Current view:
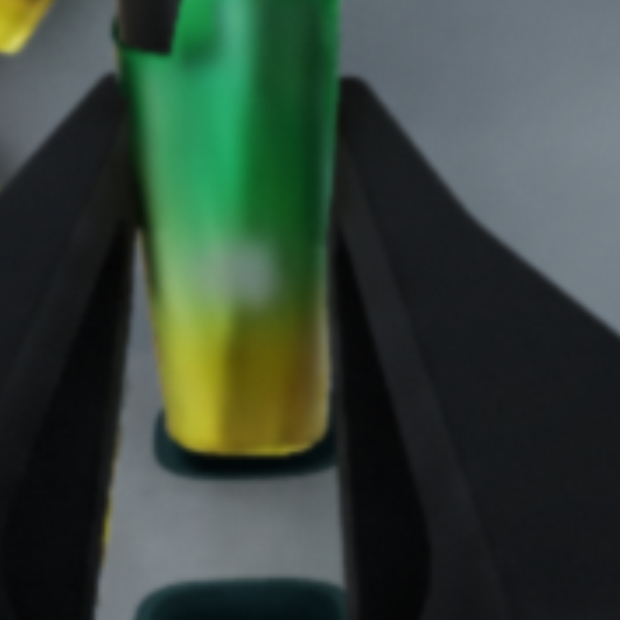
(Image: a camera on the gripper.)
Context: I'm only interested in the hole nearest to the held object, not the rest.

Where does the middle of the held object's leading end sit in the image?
(247, 427)

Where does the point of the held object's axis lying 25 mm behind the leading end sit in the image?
(241, 318)

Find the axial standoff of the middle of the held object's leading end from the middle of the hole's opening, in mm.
8.2

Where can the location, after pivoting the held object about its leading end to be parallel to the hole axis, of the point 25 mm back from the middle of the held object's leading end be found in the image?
(222, 317)

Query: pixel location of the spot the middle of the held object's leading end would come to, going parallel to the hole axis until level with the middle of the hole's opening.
(254, 456)

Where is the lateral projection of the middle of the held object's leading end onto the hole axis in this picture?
(246, 401)

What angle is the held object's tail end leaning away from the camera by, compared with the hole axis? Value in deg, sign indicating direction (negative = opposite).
-2

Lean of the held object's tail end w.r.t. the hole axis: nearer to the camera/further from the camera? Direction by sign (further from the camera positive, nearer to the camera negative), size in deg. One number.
-2

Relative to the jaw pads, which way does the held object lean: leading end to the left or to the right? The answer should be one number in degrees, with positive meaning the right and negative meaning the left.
3

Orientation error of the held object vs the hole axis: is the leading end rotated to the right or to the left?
Left

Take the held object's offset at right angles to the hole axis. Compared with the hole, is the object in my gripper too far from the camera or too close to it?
It's too close to the camera.
